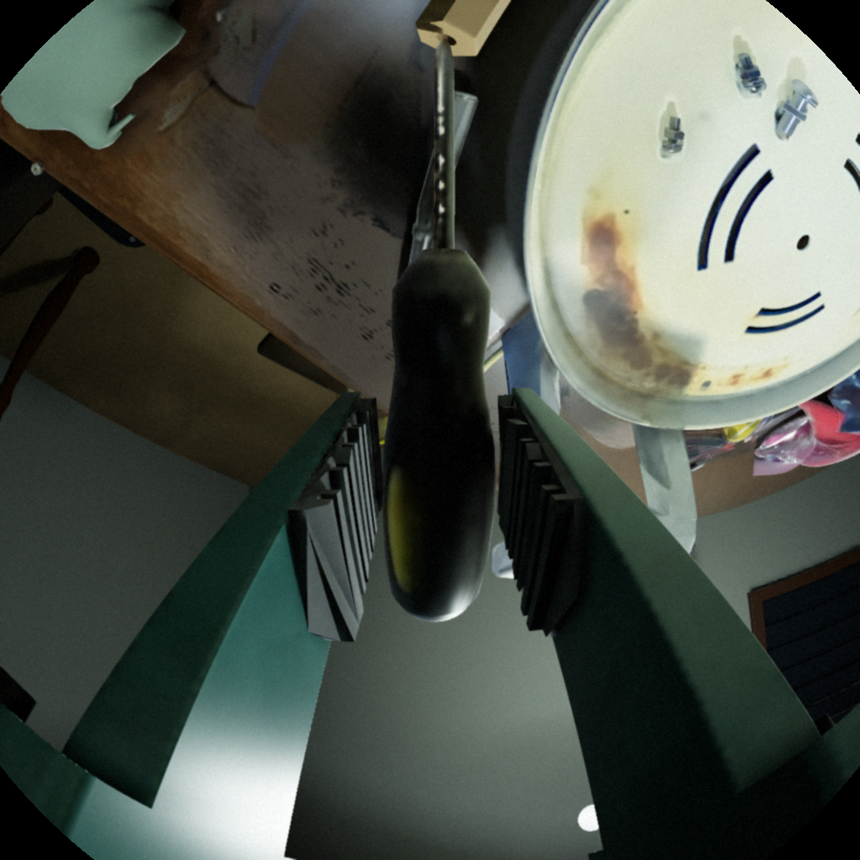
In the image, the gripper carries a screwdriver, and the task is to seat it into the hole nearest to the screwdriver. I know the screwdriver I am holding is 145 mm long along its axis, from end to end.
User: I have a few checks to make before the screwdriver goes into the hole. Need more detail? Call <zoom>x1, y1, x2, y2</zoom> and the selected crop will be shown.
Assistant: <zoom>340, 0, 490, 150</zoom>
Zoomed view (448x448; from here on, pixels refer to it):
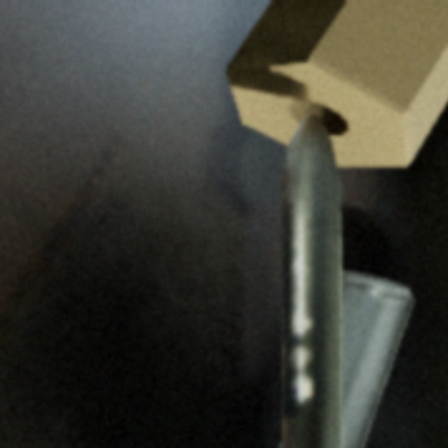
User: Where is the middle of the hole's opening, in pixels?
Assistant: [318, 118]
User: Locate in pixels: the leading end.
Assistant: [311, 118]
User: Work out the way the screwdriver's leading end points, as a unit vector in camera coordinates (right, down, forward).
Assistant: [0.02, -0.94, -0.35]
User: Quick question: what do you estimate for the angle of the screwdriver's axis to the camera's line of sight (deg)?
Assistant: 51
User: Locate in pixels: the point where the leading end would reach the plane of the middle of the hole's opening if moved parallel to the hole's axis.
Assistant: [325, 96]
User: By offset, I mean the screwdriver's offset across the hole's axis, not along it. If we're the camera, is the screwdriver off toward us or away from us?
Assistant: toward us
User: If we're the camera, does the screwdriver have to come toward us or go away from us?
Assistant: away from us
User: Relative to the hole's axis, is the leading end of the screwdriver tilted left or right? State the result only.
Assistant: left
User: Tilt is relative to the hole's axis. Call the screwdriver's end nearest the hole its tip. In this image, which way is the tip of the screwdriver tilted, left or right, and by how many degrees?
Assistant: Left, 20 degrees
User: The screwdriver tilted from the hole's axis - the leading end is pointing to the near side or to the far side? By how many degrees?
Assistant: 12 degrees to the far side
